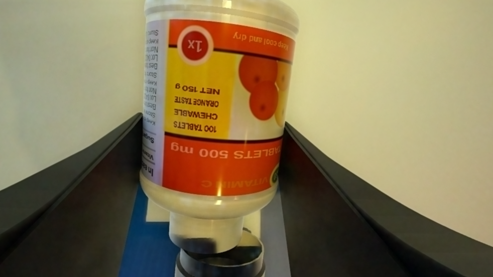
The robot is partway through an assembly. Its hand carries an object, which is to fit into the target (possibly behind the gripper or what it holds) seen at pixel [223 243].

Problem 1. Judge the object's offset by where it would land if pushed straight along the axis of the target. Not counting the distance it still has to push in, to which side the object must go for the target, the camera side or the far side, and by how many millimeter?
To the camera side, 2 mm.
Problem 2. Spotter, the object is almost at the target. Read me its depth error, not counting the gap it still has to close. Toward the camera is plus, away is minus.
-2 mm
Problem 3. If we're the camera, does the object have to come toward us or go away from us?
toward us
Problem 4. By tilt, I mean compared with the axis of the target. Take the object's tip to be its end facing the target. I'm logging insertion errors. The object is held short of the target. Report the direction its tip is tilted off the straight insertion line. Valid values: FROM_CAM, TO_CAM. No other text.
FROM_CAM
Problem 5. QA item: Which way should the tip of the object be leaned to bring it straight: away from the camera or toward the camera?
The tip should be leaned 4.6° toward the camera.
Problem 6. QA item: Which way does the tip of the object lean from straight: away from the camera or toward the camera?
The tip leans 4.6° away from the camera.
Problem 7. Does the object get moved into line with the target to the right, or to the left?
right
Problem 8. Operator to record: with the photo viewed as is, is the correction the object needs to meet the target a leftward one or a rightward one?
Rightward
